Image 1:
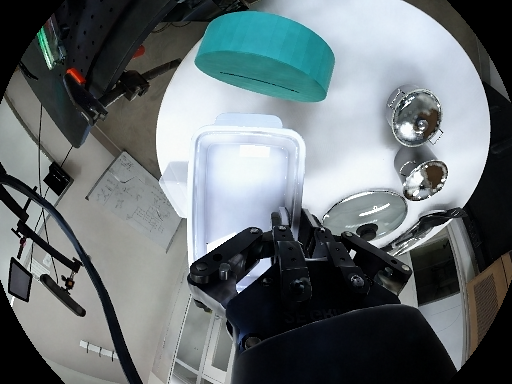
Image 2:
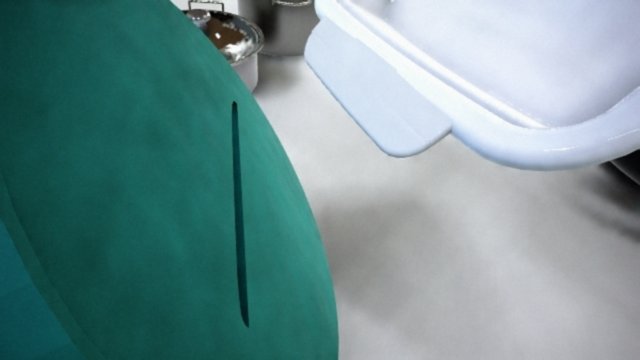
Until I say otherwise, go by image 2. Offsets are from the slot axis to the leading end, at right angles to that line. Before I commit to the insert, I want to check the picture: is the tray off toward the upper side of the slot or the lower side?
It's off toward the upper side in the picture.
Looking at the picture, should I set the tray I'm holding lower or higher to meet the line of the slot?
lower
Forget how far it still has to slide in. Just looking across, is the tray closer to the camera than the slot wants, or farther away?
closer
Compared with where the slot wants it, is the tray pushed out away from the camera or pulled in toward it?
Pulled in
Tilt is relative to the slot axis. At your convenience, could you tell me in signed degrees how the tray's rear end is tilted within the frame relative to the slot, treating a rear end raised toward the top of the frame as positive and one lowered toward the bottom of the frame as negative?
+17°
